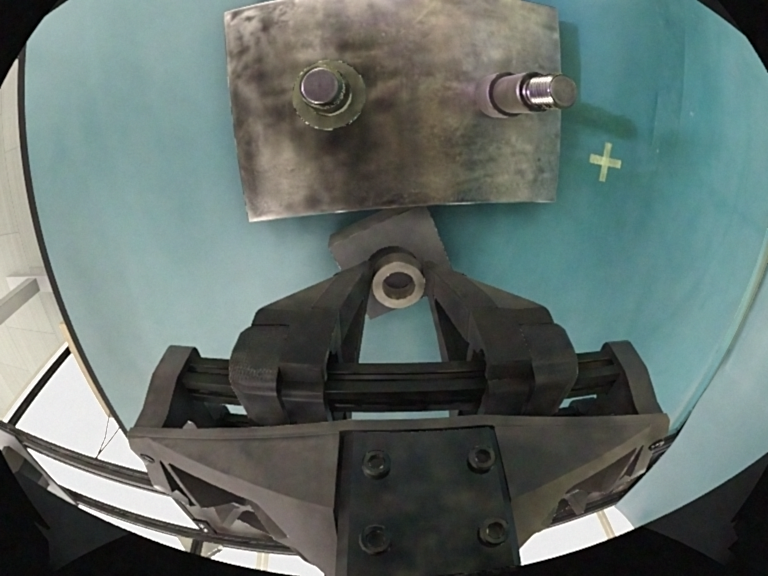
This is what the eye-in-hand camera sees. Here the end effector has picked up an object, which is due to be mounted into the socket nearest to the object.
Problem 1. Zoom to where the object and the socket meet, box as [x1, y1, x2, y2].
[350, 230, 470, 350]
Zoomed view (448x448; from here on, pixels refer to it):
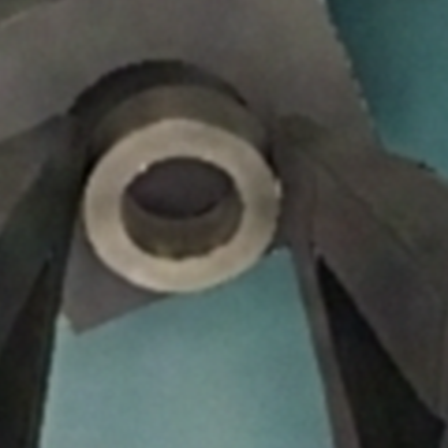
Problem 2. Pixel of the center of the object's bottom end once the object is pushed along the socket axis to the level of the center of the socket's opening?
[173, 151]
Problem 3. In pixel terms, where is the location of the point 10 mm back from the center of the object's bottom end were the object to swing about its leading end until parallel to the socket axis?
[187, 205]
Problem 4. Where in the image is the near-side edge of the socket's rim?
[134, 62]
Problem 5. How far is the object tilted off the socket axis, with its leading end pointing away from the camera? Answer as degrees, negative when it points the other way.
-1.6
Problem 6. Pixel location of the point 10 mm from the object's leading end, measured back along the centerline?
[181, 208]
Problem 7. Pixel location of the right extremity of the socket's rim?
[257, 131]
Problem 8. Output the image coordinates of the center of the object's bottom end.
[178, 170]
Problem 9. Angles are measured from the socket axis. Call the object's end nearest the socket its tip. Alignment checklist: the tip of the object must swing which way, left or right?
left
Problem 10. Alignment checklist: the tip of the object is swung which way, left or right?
right
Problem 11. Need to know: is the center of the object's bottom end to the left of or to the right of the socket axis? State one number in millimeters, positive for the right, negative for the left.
2.2
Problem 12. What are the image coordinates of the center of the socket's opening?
[157, 155]
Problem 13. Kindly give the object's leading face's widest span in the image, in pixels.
189 px
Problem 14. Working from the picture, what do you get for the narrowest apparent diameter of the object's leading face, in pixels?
165 px
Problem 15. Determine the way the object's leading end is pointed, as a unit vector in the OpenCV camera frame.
[-0.01, -0.51, 0.86]
